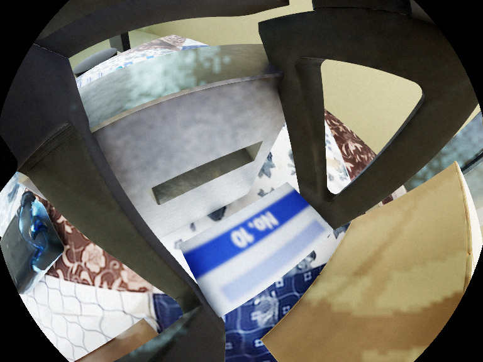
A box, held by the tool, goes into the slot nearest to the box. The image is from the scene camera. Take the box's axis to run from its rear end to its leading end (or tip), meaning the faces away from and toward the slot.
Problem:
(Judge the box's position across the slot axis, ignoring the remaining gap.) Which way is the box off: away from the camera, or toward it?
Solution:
toward
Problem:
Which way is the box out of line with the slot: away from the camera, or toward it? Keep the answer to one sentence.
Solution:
It is out of line toward the camera.
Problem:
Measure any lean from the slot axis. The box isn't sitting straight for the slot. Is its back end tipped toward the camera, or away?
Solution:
Toward
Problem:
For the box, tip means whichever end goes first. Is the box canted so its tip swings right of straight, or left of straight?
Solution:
Left
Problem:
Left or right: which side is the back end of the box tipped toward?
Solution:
Right
